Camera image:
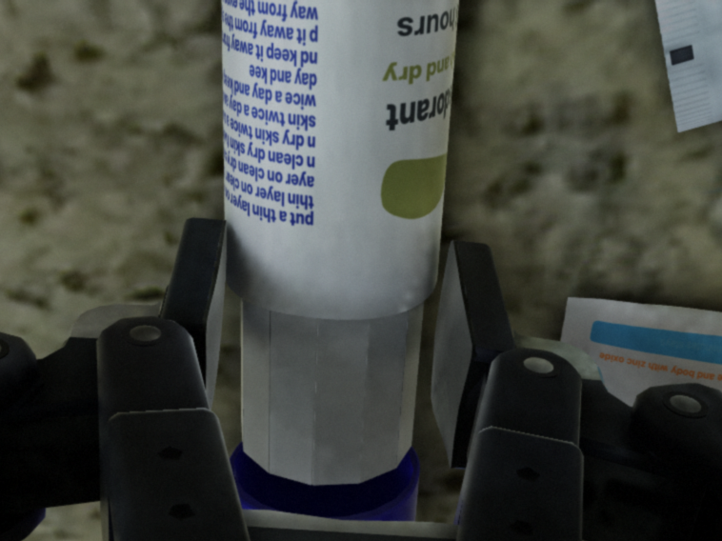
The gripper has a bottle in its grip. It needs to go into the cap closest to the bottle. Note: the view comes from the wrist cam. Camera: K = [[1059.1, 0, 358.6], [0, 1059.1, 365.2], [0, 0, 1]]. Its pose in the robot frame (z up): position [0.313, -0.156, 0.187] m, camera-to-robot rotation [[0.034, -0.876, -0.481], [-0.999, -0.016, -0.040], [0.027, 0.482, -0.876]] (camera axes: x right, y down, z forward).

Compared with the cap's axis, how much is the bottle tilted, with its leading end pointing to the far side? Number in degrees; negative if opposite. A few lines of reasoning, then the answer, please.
If it were straight, the bottle would be seen about 58° from end-on
It's seen about 57° from end-on
Its rear end leans 58 - 57 = 1° to the near side, so its leading end points to the far side
Final answer: 1
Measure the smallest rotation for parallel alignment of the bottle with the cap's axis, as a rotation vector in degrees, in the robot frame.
[0, 1, 1]
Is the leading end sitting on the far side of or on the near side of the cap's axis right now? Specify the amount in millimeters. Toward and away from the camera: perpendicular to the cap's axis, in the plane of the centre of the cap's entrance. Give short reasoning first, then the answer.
Leading end at (325, 436), cap at (323, 465)
Gap along the axis ≈ 5.2 mm
Pushed straight in, it lands at (325, 459)
Its miss has a component of 6.0 px to the far side
Scale that way ≈ 2.88 px/mm
Offset = 6.0 / 2.88 = 2.1 mm
Final answer: Far side, 2.1 mm
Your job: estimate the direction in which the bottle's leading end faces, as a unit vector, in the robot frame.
[-1.00, 0.01, 0.00]
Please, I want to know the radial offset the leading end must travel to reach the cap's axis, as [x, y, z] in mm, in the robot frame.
[0.0, 0.3, 2.1]
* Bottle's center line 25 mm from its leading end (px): (330, 318)
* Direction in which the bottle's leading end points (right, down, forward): [-0.04, 0.88, 0.48]
